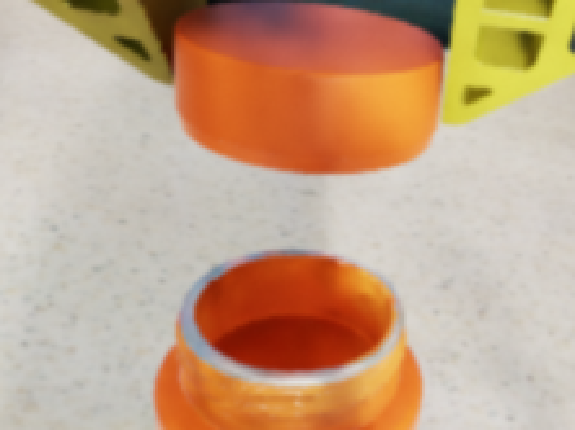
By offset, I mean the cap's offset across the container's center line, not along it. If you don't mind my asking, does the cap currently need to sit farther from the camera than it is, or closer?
closer
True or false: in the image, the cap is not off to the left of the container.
True
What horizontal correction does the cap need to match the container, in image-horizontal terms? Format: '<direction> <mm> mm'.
left 1.5 mm
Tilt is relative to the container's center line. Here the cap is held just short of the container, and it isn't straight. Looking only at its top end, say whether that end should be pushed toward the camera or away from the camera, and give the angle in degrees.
Toward the camera, 2°
